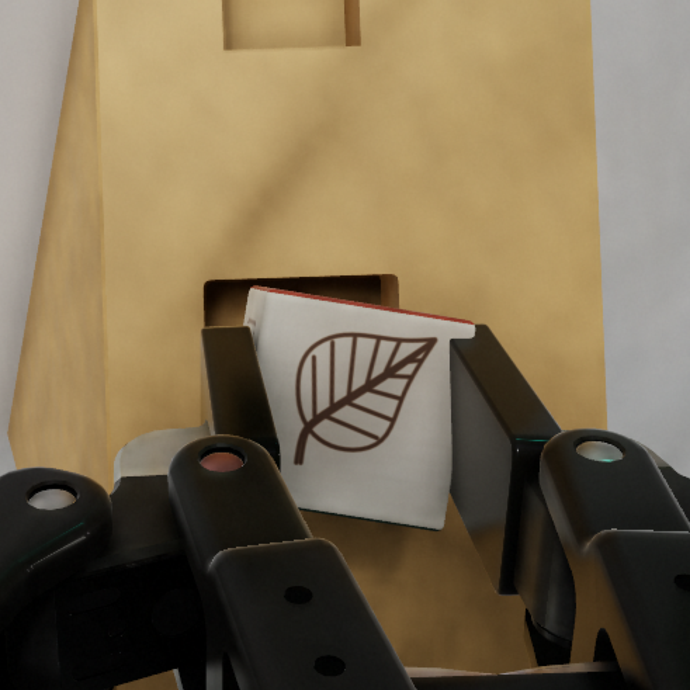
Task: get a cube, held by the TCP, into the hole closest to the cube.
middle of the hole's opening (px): (303, 374)
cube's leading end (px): (324, 388)
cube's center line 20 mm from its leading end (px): (344, 403)
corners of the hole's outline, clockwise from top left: (202, 280), (398, 273), (405, 469), (208, 476)
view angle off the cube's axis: 10.2°
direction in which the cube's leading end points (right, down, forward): [-0.03, 0.01, 1.00]
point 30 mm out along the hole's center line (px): (325, 393)

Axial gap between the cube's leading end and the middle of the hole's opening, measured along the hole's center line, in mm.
Unclear from nearly end-on: roughly 0 to 20 mm. A side view would settle it.
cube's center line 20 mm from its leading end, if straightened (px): (340, 402)
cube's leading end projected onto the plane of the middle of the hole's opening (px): (320, 385)

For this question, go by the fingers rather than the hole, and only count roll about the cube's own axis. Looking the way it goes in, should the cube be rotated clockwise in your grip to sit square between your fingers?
No

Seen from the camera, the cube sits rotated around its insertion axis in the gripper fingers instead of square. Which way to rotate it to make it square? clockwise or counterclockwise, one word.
counterclockwise

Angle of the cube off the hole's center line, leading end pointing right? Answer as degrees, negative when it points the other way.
-1.4

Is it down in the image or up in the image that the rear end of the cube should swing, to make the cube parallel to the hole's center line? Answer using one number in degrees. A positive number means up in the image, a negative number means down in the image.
+0.3

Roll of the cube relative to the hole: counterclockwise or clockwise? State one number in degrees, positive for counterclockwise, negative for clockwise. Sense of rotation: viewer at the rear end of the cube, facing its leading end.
-11.1

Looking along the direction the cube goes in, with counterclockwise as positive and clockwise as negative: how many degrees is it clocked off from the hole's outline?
-11.1°

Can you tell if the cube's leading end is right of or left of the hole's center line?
right

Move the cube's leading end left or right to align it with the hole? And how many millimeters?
2.9 mm left

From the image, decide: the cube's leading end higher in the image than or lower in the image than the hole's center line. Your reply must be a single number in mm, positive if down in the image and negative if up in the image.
+1.9

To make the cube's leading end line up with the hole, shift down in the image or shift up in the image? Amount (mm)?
1.9 mm up
